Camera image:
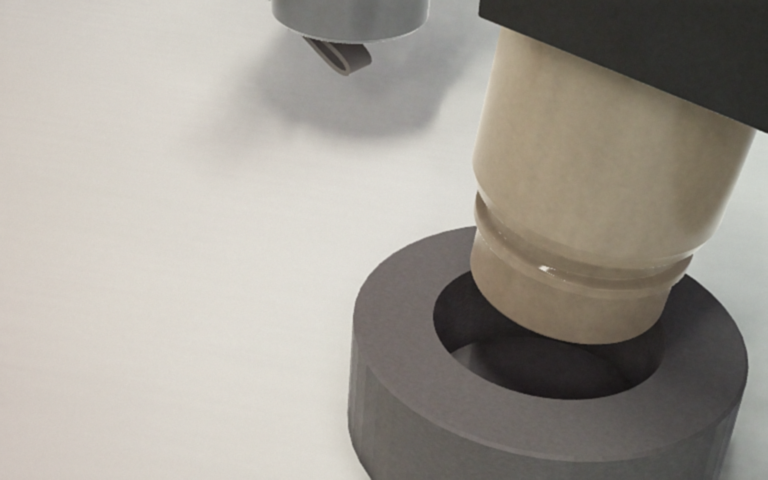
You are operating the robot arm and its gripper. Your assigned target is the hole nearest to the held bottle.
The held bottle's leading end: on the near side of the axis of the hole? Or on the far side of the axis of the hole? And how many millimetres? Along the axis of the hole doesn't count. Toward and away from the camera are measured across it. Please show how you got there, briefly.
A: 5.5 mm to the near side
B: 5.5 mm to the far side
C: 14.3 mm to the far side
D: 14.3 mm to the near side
Leading end at [566, 277], hole at [549, 324]
Gap along the axis ≈ 4.1 mm
Pushed straight in, it lands at [564, 292]
Its miss has a component of 34.4 px to the far side
Scale that way ≈ 2.41 px/mm
Offset = 34.4 / 2.41 = 14.3 mm
=> C

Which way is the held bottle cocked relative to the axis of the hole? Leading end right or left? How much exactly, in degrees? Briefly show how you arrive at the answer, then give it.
Leading end at [566, 277]
50 mm back along its center line: [621, 98]
If it were straight, that would be at [599, 86]
The difference has a component of 23.7 px right
At about 4.72 px/mm, that's 23.7 / 4.72 = 5.0 mm
Its back end leans asin(5.0 / 50) = 6° that way, so its leading end points left
=> Left, 6 degrees

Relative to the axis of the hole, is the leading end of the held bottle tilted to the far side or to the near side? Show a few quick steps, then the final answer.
Leading end at [566, 277]
50 mm back along its center line: [621, 98]
If it were straight, that would be at [599, 86]
The difference has a component of 6.5 px to the near side
At about 1.93 px/mm, that's 6.5 / 1.93 = 3.4 mm
Its back end leans asin(3.4 / 50) = 4° that way, so its leading end points to the far side
=> Far side
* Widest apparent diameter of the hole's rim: 235 px
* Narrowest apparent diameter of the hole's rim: 135 px
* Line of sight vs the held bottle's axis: 53 degrees
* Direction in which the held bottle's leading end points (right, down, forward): [-0.14, 0.79, 0.60]
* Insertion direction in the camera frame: [-0.06, 0.84, 0.53]
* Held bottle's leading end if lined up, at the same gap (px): [551, 309]
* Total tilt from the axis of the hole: 7 degrees
